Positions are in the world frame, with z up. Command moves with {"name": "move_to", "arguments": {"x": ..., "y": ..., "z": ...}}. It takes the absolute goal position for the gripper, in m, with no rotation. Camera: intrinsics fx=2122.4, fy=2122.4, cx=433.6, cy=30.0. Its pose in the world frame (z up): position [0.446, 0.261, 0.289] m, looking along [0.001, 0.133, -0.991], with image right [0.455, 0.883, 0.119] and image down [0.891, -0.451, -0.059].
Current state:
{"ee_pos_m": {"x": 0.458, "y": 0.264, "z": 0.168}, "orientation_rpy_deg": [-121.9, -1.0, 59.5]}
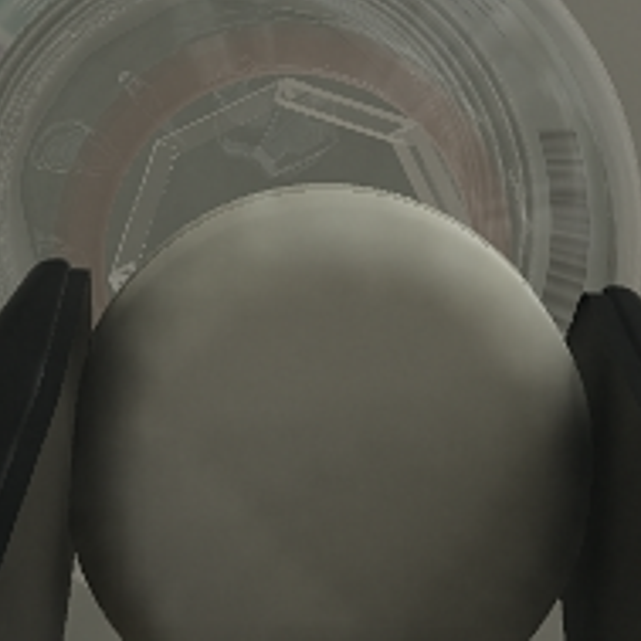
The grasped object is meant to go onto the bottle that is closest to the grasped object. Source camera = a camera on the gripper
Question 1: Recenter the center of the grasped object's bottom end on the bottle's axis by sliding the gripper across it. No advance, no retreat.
{"name": "move_to", "arguments": {"x": 0.450, "y": 0.267, "z": 0.168}}
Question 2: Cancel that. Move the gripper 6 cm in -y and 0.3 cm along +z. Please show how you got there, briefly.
Now at {"x": 0.458, "y": 0.264, "z": 0.168}
Move by {"x": 0.000, "y": -0.060, "z": 0.003}
x: 0.458 + 0.000 = 0.458
y: 0.264 - 0.060 = 0.204
z: 0.168 + 0.003 = 0.171
Final answer: {"name": "move_to", "arguments": {"x": 0.458, "y": 0.204, "z": 0.171}}
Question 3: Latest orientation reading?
[-121.9, -1.0, 59.5]
